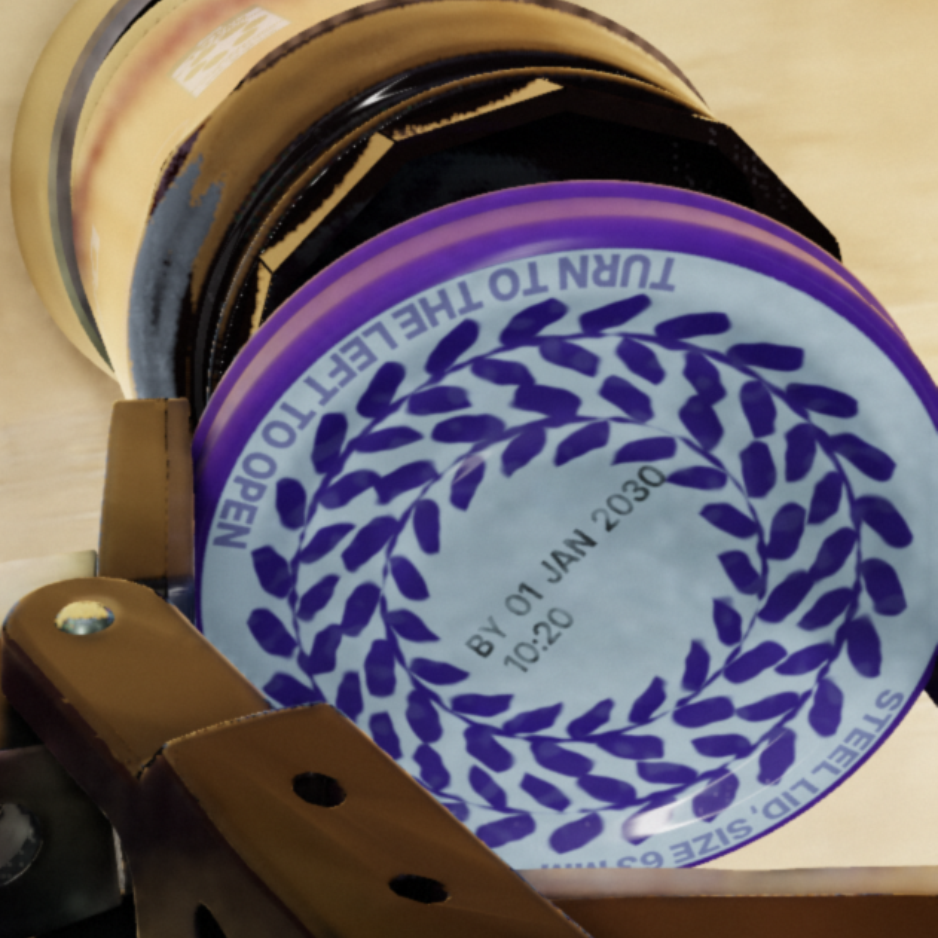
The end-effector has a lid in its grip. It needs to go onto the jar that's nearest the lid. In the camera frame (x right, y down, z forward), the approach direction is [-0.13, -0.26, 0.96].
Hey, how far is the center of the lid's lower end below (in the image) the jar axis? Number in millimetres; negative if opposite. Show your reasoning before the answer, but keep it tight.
Leading end at (554, 537), jar at (556, 418)
Gap along the axis ≈ 9.3 mm
Pushed straight on, it lands at (521, 501)
Its miss has a component of 81.5 px toward the bottom of the picture
Scale that way ≈ 10.41 px/mm
Offset = 81.5 / 10.41 = 7.8 mm
Answer: +7.8
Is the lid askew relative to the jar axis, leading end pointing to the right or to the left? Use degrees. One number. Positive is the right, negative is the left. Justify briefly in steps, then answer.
Leading end at (554, 537)
10 mm back along its center line: (578, 601)
If it were straight, that would be at (595, 581)
The difference has a component of 15.1 px to the left
At about 11.79 px/mm, that's 15.1 / 11.79 = 1.3 mm
Its back end leans asin(1.3 / 10) = 7° that way, so its leading end points to the right
Answer: +7
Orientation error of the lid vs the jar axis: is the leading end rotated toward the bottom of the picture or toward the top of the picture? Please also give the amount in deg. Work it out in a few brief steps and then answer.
Leading end at (554, 537)
10 mm back along its center line: (578, 601)
If it were straight, that would be at (595, 581)
The difference has a component of 20.7 px toward the bottom of the picture
At about 11.41 px/mm, that's 20.7 / 11.41 = 1.8 mm
Its back end leans asin(1.8 / 10) = 10° that way, so its leading end points toward the top of the picture
Answer: Up, 10 degrees
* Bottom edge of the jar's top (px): (538, 719)
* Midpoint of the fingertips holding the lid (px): (524, 466)
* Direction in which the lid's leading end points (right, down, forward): [0.00, -0.44, 0.90]
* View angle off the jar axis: 26 degrees
